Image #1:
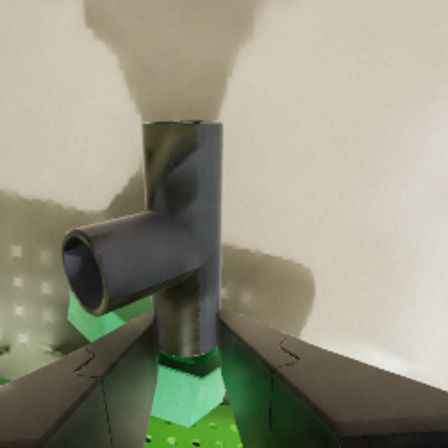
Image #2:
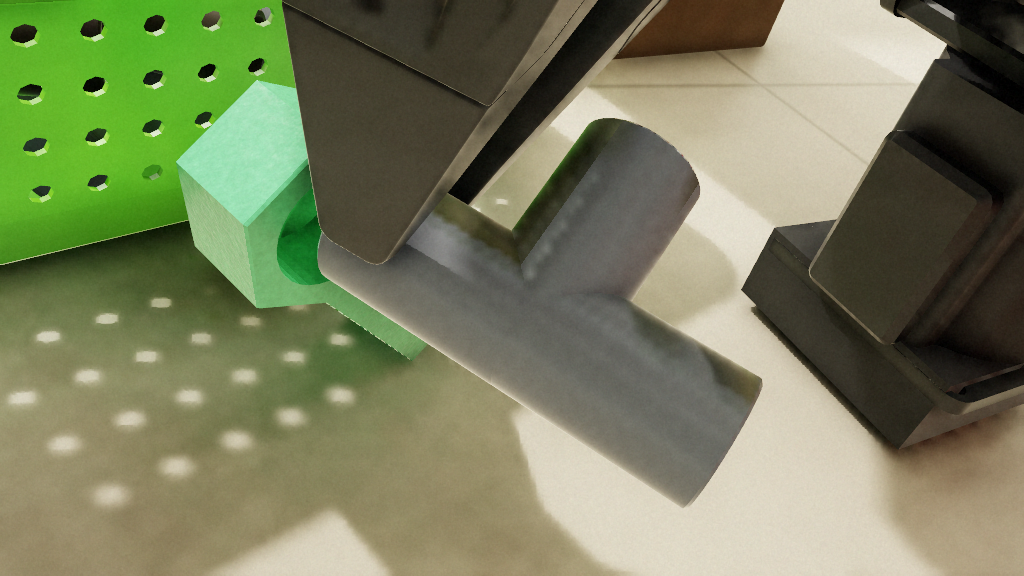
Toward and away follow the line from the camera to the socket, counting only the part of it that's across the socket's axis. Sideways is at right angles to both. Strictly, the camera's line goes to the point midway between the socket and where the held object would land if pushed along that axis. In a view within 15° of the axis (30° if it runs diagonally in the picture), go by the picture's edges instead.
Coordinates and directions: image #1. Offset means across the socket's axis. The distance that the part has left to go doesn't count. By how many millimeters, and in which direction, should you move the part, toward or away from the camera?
4.7 mm away from the camera
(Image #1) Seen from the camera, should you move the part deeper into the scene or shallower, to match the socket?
Deeper
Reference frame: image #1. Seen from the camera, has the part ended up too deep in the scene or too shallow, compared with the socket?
Too shallow
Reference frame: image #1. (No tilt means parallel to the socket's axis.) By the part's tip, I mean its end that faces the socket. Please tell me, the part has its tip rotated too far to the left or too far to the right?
Too far to the right.
